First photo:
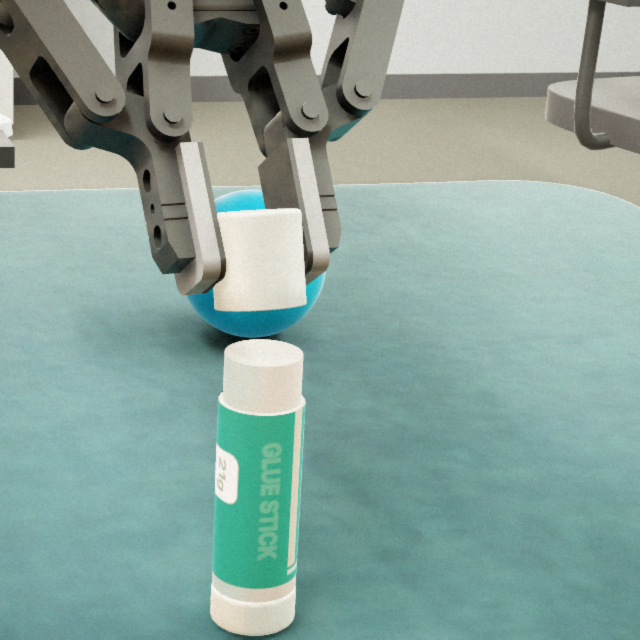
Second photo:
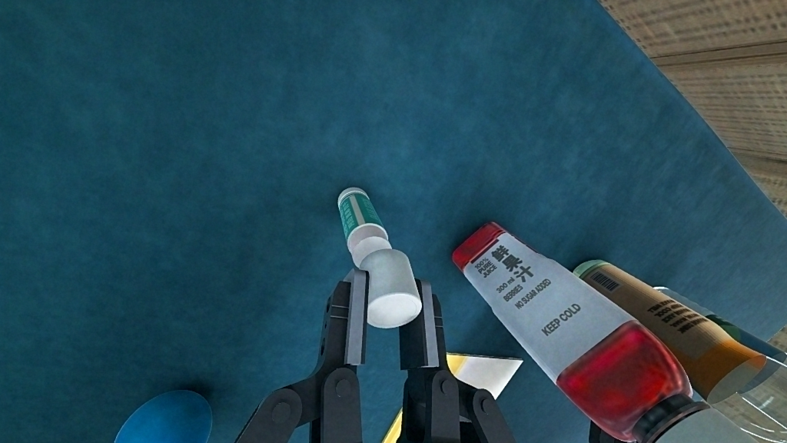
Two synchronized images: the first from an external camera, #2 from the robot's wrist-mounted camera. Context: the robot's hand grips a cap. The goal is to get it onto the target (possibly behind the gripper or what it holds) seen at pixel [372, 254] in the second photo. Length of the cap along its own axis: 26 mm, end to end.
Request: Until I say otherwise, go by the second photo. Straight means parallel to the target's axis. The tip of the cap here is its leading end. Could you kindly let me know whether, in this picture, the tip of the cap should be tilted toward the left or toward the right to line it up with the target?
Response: The tip should be tilted toward the left.
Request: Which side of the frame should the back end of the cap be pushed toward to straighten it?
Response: Right
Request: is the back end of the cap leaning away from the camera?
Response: yes
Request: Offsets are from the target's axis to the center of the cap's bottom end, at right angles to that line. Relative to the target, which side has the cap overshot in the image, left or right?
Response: Right
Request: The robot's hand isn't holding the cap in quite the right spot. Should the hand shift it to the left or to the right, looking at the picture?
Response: It should shift it to the left.
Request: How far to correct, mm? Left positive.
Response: 3.4 mm
